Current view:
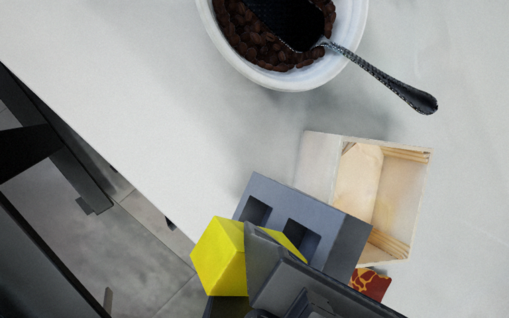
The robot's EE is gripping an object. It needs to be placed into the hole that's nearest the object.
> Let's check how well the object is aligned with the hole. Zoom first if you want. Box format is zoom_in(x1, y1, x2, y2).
zoom_in(200, 158, 360, 318)
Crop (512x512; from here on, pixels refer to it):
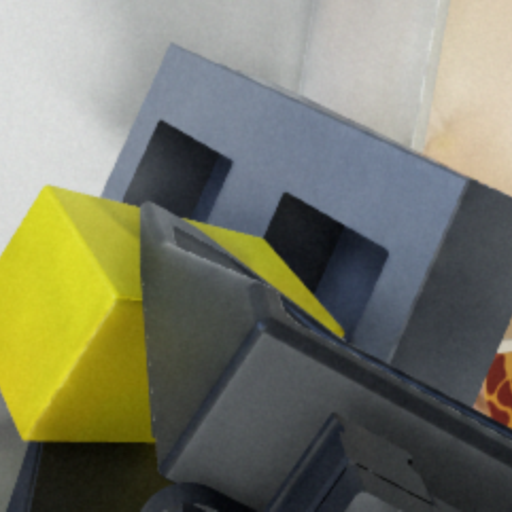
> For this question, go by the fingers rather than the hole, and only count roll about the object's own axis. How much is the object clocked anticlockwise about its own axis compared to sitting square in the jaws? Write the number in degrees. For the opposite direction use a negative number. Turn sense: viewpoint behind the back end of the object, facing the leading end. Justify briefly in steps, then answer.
Across its leading end, its midline runs from [228, 390] to [303, 282]
Square in the fingers, that would run from [229, 391] to [302, 281]
So it's rolled about 1° clockwise
=> -1
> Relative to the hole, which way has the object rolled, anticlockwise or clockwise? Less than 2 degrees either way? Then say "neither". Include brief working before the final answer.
Across its leading end, its midline runs from [228, 390] to [303, 282]
Matched to the hole, that would run from [237, 400] to [292, 272]
So it's rolled about 13° clockwise
=> Clockwise
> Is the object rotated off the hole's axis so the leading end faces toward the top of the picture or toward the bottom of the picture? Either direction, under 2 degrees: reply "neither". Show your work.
Leading end at [265, 336]
50 mm back along its center line: [80, 313]
If it were straight, that would be at [85, 307]
The difference has a component of 6.8 px toward the bottom of the picture
At about 6.15 px/mm, that's 6.8 / 6.15 = 1.1 mm
Its back end leans asin(1.1 / 50) = 1° that way, so its leading end points toward the top of the picture
=> neither
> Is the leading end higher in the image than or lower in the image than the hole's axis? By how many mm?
Lower, 11.7 mm
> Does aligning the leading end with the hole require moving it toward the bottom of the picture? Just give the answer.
No
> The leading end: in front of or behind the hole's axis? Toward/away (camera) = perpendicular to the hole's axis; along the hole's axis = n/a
Behind
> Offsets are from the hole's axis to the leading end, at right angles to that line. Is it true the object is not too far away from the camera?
No
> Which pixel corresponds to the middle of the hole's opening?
[304, 284]
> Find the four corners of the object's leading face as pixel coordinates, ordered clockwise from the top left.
[263, 237], [348, 332], [267, 446], [193, 340]
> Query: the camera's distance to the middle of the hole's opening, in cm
19.8 cm
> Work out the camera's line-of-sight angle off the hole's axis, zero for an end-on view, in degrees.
36 degrees
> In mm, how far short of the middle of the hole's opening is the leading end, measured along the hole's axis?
4.3 mm
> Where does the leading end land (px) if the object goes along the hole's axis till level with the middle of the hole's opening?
[277, 338]
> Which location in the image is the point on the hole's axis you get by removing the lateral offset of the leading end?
[292, 282]
